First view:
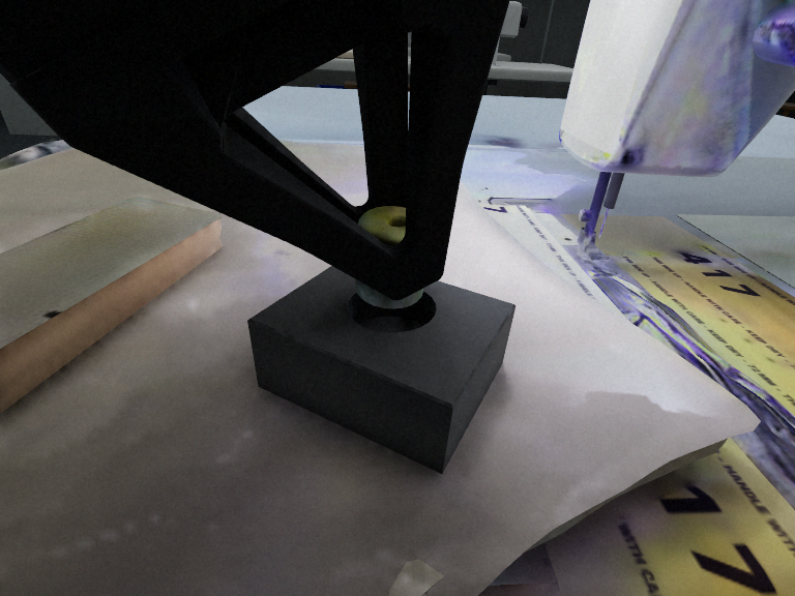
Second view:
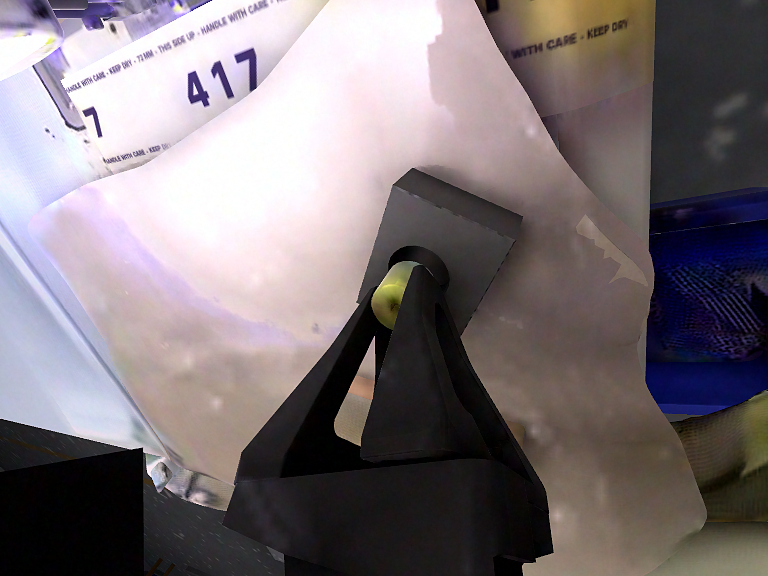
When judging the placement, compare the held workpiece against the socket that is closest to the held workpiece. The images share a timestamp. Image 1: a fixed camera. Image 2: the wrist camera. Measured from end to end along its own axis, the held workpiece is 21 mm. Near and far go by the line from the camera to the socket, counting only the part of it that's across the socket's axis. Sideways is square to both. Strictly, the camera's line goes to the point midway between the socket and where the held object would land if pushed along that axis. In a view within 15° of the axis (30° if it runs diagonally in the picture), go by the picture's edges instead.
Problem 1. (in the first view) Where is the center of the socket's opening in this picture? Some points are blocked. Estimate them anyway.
(392, 305)
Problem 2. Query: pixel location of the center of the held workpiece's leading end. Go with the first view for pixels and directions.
(389, 287)
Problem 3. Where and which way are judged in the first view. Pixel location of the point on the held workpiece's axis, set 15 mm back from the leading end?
(395, 241)
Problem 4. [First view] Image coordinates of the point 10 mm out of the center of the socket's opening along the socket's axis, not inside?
(393, 275)
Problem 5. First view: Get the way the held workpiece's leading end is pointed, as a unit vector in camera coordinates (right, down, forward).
[-0.13, 0.79, 0.59]
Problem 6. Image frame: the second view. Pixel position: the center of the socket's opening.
(418, 274)
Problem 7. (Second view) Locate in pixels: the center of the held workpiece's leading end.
(411, 283)
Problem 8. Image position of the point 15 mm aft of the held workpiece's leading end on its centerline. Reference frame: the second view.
(400, 301)
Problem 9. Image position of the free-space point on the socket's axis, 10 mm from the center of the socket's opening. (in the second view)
(410, 286)
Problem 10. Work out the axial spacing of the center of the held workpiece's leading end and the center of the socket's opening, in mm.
6 mm
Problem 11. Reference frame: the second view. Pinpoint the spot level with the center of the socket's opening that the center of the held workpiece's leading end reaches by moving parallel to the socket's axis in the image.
(415, 276)
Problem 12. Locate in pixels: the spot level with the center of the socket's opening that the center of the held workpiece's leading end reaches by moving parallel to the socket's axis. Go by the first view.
(388, 303)
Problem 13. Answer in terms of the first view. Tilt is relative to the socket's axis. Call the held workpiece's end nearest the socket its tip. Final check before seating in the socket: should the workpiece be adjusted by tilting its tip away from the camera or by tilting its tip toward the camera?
It should be adjusted by tilting its tip 5° toward the camera.
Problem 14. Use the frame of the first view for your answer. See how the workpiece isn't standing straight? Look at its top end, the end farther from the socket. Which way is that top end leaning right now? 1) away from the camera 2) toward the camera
2
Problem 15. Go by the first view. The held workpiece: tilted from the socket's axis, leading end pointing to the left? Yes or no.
Yes
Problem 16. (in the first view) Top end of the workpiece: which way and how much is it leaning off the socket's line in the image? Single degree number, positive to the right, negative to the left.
5°
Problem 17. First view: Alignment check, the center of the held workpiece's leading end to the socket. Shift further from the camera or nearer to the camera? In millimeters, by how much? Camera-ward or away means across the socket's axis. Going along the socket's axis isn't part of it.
Nearer, 1 mm
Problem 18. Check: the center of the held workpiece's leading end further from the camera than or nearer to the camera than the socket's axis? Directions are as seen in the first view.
Further
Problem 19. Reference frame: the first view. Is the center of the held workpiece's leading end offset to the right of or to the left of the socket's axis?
Left
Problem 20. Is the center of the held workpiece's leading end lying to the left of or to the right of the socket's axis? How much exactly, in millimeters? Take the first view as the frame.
Left, 1 mm
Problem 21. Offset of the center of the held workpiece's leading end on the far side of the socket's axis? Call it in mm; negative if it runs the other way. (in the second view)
2
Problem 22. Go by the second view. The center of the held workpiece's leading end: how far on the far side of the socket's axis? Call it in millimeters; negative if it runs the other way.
2
